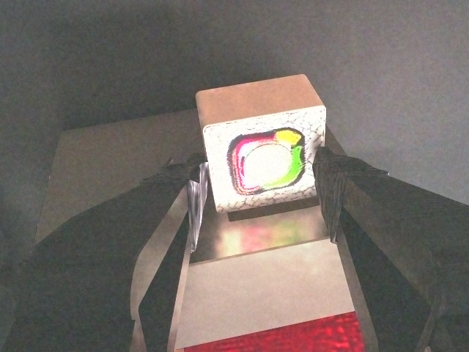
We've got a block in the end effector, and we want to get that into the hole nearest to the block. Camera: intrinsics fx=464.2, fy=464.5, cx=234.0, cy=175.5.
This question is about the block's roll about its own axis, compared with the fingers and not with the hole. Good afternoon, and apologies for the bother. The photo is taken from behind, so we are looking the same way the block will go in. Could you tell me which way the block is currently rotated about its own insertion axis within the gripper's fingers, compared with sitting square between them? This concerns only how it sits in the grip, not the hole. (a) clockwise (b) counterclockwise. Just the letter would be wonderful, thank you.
b

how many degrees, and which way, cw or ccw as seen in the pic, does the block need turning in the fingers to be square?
9° cw

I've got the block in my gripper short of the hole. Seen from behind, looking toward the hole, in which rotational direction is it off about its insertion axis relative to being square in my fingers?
Counter-clockwise

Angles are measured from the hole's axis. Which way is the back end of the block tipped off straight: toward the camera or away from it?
The back end is tipped toward the camera.

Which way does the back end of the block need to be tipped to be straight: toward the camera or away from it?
The back end needs to be tipped away from the camera.

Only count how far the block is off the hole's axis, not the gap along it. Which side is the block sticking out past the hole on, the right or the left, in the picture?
left
